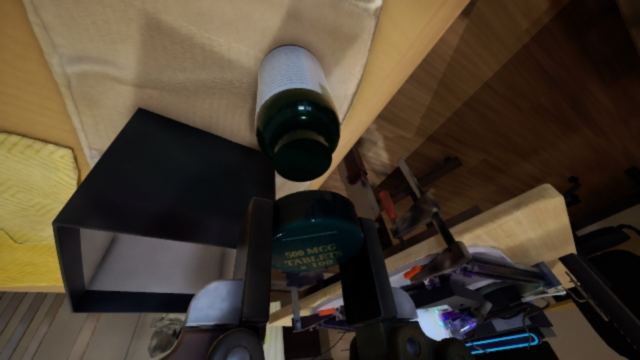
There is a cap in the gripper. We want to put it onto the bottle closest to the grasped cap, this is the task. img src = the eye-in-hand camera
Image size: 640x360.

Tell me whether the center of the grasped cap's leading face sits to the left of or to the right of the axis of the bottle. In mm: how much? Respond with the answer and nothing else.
left, 1.1 mm
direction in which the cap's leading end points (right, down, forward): [-0.14, -0.72, 0.68]
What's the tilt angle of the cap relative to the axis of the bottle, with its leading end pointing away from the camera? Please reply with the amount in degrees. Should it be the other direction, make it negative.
0.6
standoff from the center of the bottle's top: 35.0 mm
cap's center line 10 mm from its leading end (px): [311, 242]
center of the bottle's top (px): [303, 162]
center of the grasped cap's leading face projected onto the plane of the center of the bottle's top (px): [301, 163]
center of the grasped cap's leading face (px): [308, 220]
